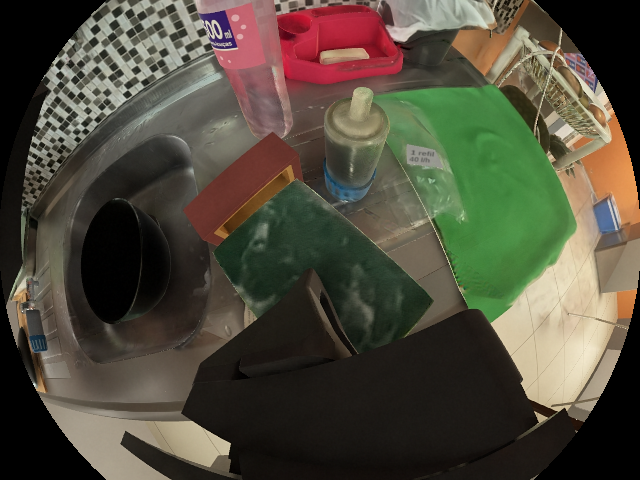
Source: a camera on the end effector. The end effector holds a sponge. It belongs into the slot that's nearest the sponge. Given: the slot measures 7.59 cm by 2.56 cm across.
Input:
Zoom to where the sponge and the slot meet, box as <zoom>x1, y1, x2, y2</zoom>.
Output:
<zoom>60, 70, 440, 450</zoom>
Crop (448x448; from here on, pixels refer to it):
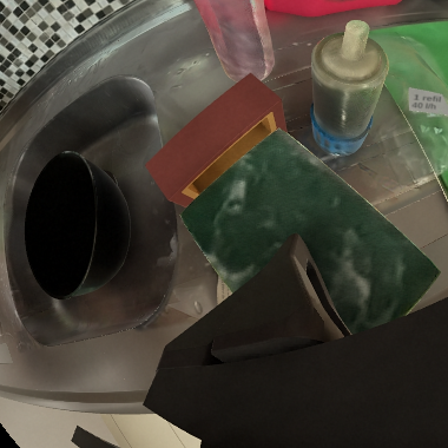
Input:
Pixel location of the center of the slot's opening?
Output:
(231, 157)
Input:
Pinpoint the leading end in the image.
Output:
(235, 177)
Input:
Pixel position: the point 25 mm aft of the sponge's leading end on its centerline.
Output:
(260, 206)
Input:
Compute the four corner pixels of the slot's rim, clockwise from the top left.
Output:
(187, 187), (267, 116), (271, 132), (201, 195)
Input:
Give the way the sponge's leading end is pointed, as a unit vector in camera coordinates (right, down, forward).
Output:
[-0.67, -0.65, 0.36]
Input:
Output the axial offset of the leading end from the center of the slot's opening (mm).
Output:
29
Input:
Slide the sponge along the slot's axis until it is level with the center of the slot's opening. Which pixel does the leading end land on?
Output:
(207, 146)
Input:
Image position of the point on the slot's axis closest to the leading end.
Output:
(256, 184)
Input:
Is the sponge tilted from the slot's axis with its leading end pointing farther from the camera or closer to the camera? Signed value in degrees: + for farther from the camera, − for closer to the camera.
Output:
12.5
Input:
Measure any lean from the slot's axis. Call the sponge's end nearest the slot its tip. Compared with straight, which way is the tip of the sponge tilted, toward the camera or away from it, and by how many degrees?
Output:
Away from the camera, 12.5°
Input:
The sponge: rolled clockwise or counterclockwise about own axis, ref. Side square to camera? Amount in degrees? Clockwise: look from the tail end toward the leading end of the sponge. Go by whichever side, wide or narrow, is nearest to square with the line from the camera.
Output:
1.0 deg clockwise
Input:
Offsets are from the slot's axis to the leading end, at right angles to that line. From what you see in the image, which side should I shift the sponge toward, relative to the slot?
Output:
The right
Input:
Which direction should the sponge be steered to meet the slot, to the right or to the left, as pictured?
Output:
It should be steered to the right.
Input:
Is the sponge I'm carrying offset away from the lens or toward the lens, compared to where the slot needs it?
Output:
It's offset toward the lens.
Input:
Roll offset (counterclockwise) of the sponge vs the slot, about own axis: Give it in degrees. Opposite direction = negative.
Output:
-1.9
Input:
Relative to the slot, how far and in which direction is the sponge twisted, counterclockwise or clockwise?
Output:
It's twisted 1.9° clockwise.
